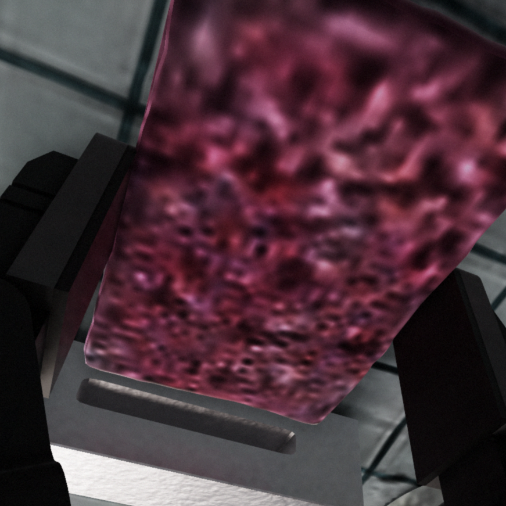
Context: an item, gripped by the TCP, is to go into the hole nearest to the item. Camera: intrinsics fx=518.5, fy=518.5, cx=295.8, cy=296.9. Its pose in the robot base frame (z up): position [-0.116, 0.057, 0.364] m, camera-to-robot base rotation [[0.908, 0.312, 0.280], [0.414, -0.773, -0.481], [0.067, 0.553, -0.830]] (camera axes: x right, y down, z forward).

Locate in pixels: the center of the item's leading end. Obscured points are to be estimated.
(209, 392)
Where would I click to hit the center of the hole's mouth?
(193, 417)
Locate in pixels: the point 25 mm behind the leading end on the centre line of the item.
(244, 329)
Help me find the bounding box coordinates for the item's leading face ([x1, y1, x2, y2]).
[84, 355, 317, 426]
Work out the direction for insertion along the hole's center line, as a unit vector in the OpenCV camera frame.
[-0.42, 0.64, 0.65]
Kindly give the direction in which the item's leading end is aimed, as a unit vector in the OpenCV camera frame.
[-0.41, 0.66, 0.62]
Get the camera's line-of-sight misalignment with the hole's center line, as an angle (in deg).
33.0°
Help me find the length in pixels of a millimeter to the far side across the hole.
3.1
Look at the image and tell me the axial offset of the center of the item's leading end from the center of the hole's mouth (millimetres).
23 mm
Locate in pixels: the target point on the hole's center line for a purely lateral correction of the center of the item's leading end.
(219, 374)
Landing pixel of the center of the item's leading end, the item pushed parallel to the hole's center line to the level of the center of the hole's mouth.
(183, 436)
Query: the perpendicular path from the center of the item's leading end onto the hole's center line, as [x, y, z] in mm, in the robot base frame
[1.9, 1.3, -6.2]
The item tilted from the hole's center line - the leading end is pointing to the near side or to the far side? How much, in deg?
near side, 1.7°
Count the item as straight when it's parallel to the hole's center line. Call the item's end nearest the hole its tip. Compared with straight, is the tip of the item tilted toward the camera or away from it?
The tip is tilted 1.7° toward the camera.
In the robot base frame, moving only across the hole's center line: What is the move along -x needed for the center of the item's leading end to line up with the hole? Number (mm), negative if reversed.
-2
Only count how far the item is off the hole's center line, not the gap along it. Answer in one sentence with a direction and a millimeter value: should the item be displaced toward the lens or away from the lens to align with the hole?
It should be displaced 7 mm away from the lens.
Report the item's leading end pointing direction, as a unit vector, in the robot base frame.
[0.01, -0.98, -0.18]
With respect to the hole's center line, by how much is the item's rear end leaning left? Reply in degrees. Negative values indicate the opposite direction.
+1.0
